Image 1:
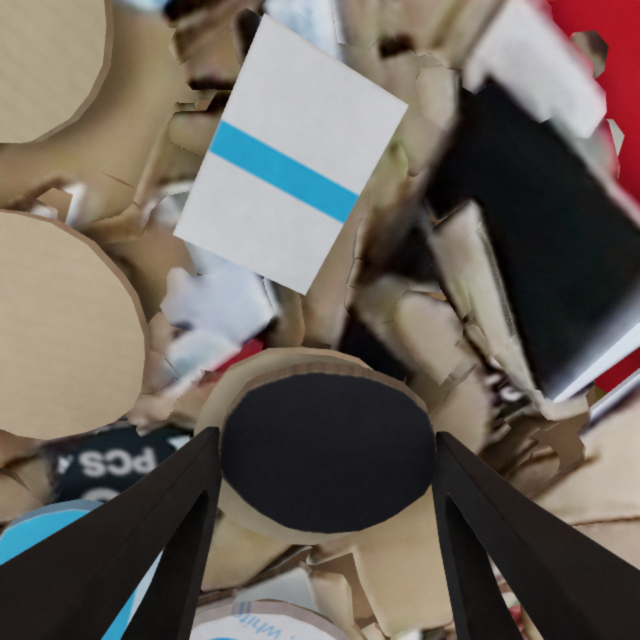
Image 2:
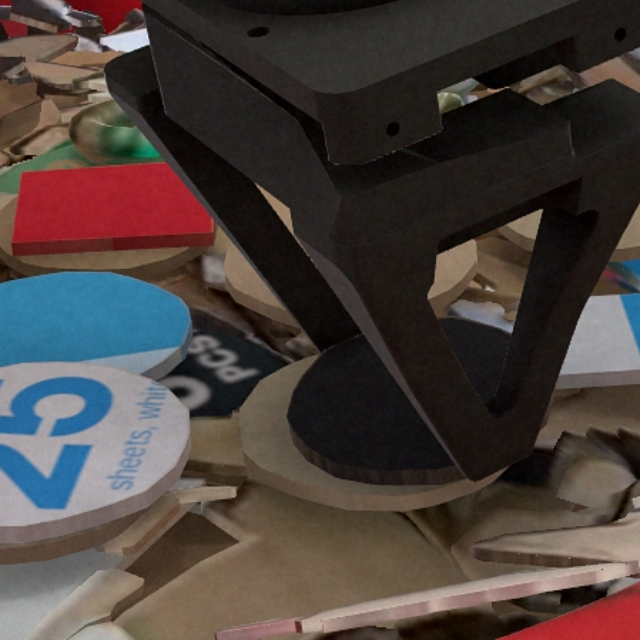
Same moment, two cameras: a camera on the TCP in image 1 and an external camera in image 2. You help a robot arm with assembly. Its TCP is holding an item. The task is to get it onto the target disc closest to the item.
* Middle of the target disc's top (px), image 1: [302, 456]
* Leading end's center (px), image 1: [327, 449]
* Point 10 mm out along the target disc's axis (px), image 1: [299, 481]
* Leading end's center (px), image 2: [421, 405]
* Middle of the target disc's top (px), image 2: [384, 413]
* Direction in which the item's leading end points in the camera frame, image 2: [0.12, 0.86, 0.50]
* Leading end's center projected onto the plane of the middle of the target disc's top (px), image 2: [421, 420]
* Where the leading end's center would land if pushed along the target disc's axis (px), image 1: [327, 440]
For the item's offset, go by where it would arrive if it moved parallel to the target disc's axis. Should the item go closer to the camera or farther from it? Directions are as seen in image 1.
Farther
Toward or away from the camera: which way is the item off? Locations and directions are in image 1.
Toward the camera
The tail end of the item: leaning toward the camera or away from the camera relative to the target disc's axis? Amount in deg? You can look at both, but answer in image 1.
Away, 7 degrees
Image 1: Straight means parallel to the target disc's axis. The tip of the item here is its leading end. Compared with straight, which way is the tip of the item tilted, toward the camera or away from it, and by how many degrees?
Toward the camera, 7°
